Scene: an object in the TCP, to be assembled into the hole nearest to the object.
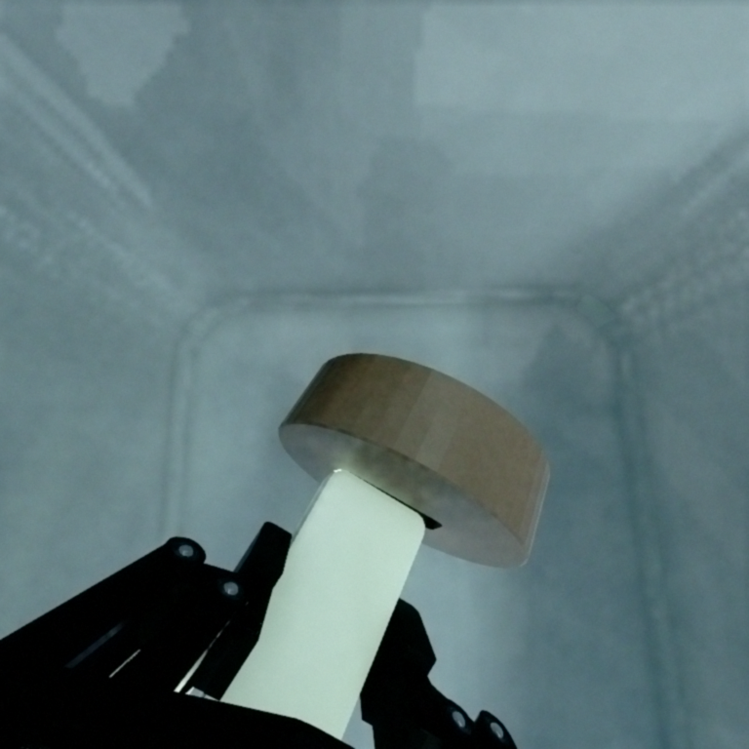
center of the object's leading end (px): (378, 493)
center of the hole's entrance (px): (389, 500)
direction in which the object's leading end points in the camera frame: [0.45, -0.76, 0.47]
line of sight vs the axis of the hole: 77°
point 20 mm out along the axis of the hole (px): (356, 569)

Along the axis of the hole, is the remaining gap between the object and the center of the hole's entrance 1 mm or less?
yes
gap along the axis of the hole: 0.8 mm
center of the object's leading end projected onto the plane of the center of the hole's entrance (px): (379, 490)
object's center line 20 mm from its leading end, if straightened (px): (343, 564)
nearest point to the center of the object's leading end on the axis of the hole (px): (388, 503)

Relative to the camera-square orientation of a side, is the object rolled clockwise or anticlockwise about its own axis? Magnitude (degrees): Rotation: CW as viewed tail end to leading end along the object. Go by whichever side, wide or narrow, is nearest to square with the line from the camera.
12° clockwise

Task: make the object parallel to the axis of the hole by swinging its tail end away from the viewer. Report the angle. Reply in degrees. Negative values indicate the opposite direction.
-1

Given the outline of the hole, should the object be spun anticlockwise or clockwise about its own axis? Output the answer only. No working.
anticlockwise

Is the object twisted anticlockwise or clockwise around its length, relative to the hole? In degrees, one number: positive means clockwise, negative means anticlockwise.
8

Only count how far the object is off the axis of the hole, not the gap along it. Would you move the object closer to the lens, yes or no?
No

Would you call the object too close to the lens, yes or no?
Yes

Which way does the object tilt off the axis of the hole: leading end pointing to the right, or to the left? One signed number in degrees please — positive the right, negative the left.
0
